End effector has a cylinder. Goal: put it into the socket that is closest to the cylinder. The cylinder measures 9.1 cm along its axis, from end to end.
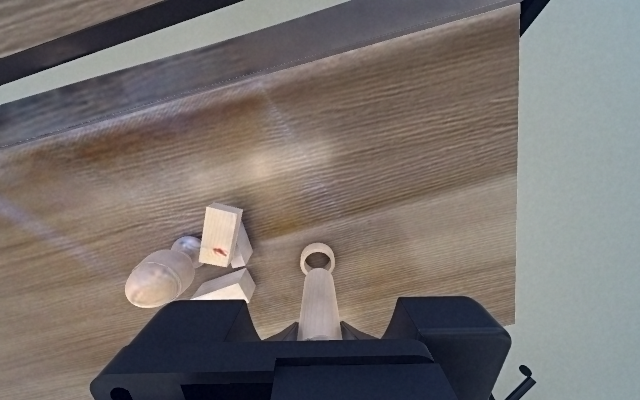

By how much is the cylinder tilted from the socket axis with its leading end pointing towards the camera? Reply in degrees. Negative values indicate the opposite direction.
-10

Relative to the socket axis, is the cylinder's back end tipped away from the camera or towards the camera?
Towards

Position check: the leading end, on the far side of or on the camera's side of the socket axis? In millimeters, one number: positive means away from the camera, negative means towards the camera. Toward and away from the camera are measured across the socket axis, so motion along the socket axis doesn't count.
0

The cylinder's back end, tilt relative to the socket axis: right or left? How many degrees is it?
Left, 1 deg

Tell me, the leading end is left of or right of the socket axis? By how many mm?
0 mm
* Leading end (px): [319, 281]
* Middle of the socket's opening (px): [317, 264]
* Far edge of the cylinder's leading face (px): [319, 295]
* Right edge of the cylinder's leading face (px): [333, 281]
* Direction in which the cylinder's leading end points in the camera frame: [-0.01, -0.10, 1.00]
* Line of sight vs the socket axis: 34 deg
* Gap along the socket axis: 32 mm
